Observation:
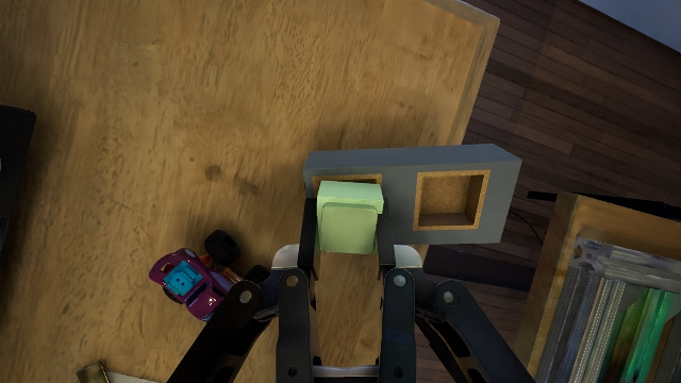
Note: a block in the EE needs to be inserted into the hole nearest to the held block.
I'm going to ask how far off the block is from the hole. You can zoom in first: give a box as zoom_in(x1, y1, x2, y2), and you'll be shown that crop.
zoom_in(300, 150, 410, 260)
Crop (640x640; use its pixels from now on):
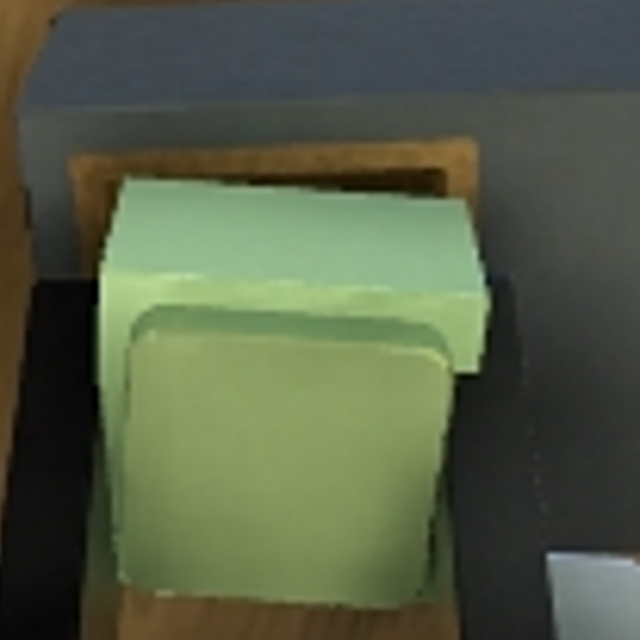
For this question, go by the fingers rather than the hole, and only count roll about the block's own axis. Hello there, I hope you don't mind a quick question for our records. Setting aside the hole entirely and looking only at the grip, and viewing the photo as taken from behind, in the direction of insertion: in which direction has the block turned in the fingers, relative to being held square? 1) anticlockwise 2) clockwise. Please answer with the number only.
2
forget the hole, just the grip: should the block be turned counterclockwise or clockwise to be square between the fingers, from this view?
counterclockwise
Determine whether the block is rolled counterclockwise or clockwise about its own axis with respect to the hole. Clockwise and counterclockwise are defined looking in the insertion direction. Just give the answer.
clockwise
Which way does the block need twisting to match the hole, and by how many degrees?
Counterclockwise, 6°
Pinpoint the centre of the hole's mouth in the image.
[280, 323]
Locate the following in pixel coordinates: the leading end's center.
[283, 335]
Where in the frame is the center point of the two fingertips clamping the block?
[274, 325]
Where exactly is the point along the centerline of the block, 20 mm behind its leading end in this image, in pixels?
[281, 452]
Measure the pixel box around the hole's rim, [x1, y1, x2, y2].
[102, 167, 446, 462]
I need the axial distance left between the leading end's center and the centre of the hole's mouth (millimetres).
2.8 mm
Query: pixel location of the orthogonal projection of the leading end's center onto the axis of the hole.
[280, 337]
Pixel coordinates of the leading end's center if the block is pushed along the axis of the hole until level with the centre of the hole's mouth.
[283, 321]
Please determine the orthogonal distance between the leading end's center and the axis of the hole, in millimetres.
0.3 mm
